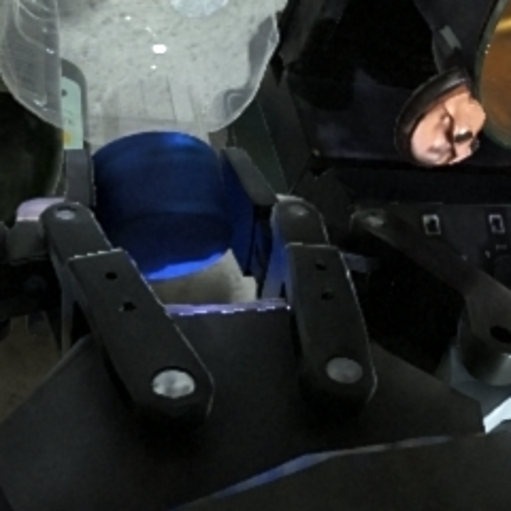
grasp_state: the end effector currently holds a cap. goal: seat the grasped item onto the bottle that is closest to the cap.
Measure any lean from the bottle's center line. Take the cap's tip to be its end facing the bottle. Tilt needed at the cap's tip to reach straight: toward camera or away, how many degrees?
Away, 2°
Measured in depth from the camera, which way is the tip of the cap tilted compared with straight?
Toward the camera
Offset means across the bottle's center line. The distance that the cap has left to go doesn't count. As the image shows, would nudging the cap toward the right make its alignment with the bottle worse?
No
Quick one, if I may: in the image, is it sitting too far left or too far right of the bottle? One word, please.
left
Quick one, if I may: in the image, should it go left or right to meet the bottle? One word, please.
right
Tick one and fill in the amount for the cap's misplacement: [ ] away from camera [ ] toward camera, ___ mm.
Toward camera, 13.5 mm
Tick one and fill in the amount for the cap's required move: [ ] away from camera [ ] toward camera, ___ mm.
Away from camera, 13.5 mm
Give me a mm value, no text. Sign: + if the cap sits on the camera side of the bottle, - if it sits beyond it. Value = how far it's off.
13.5
